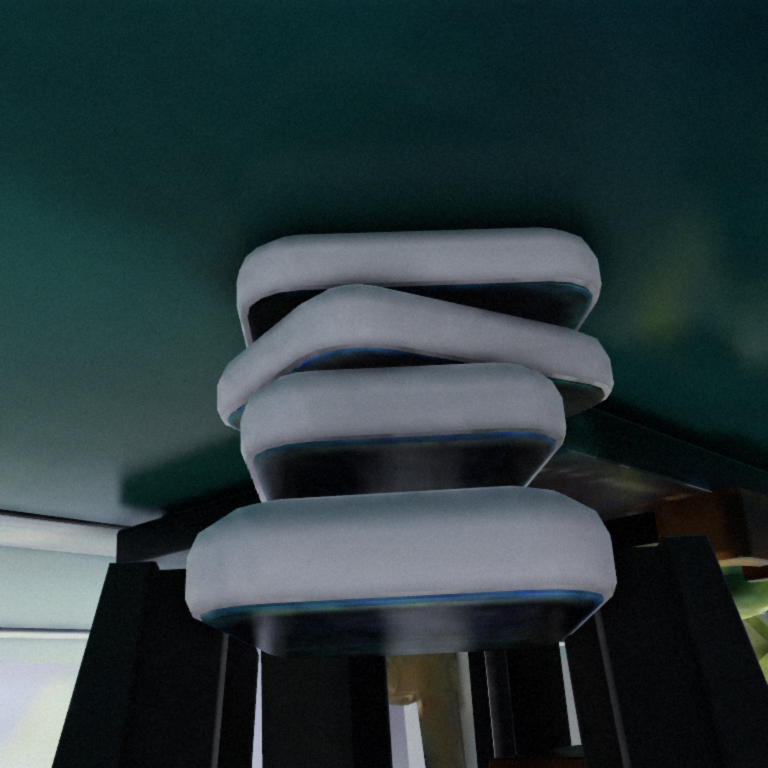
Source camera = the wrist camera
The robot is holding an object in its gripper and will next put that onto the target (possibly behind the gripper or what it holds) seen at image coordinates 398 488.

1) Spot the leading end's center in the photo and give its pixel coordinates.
(404, 531)
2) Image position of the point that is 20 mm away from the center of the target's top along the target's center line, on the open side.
(410, 648)
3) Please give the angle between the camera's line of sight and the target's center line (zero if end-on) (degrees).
77°
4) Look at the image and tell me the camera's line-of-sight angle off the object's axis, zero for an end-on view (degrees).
77°
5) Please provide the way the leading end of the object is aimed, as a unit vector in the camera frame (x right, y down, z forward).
[-0.04, -0.93, 0.37]
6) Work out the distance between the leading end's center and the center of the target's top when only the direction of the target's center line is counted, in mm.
9.0 mm
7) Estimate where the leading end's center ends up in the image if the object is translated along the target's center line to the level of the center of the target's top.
(398, 449)
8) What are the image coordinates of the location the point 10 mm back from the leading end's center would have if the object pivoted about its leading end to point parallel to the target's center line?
(411, 627)
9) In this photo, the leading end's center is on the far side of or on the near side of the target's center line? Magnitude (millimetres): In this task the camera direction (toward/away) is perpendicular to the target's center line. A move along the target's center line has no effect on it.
Near side, 19.5 mm
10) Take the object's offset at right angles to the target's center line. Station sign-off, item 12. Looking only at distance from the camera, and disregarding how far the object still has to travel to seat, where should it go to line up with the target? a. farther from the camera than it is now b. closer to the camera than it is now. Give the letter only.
a
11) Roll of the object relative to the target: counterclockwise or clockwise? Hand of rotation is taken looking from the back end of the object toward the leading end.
Counterclockwise
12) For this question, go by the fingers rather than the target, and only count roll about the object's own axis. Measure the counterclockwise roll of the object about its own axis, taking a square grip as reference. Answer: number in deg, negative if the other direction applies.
3
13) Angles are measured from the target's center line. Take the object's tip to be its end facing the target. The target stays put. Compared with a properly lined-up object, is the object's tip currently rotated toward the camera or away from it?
The tip is rotated 2° away from the camera.
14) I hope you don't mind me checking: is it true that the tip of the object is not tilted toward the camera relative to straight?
Yes
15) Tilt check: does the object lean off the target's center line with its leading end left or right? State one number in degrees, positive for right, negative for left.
1
